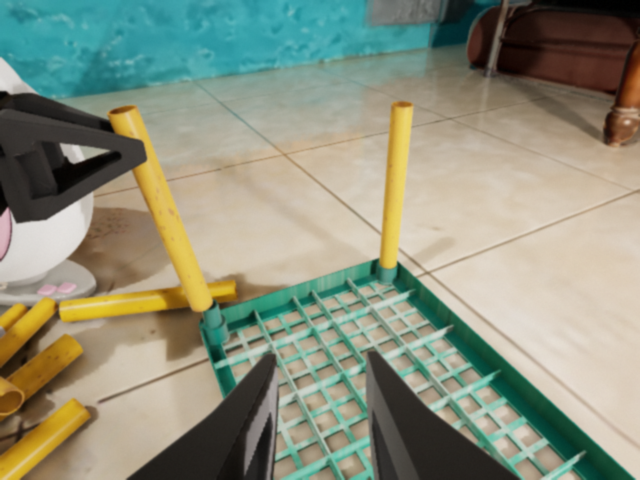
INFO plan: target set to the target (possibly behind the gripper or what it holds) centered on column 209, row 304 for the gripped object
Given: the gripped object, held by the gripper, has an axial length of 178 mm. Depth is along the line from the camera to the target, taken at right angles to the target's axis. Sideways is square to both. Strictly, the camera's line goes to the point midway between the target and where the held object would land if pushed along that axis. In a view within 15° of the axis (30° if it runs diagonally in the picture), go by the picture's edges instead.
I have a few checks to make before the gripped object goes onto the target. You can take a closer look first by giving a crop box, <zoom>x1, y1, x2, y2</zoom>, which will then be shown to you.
<zoom>150, 240, 250, 340</zoom>
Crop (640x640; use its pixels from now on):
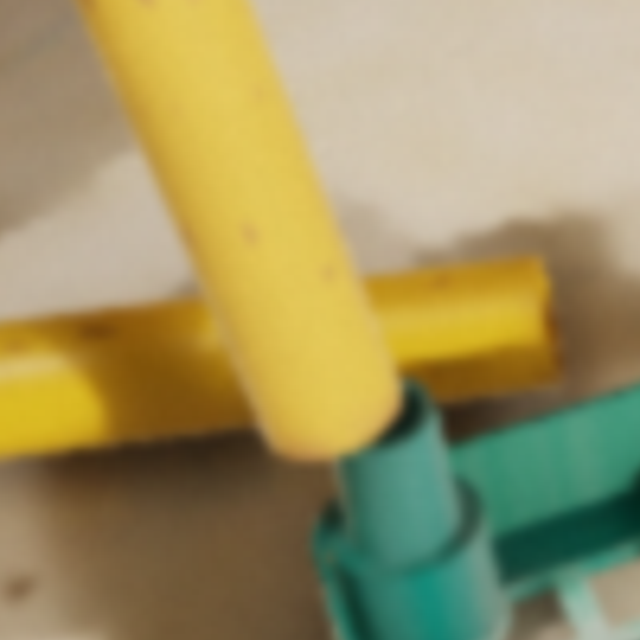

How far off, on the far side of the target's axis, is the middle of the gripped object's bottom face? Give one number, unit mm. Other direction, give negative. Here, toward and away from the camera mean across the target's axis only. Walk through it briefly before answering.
Lower end at (334,411), target at (380,413)
Gap along the axis ≈ 5.9 mm
Pushed straight on, it lands at (341,441)
Its miss has a component of 17.8 px to the near side
Scale that way ≈ 4.58 px/mm
Offset = 17.8 / 4.58 = 3.9 mm
Answer: -3.9

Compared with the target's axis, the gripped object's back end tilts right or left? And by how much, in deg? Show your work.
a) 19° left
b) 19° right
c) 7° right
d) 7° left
Lower end at (334,411)
50 mm back along its center line: (220,135)
If it were straight, that would be at (266,128)
The difference has a component of 47.1 px left
At about 8.02 px/mm, that's 47.1 / 8.02 = 5.9 mm
Its back end leans asin(5.9 / 50) = 7° that way, so its lower end points right
Answer: d
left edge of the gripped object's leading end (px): (265,435)
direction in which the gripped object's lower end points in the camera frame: [0.14, 0.81, 0.57]
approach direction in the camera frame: [0.02, 0.83, 0.56]
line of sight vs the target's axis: 49°
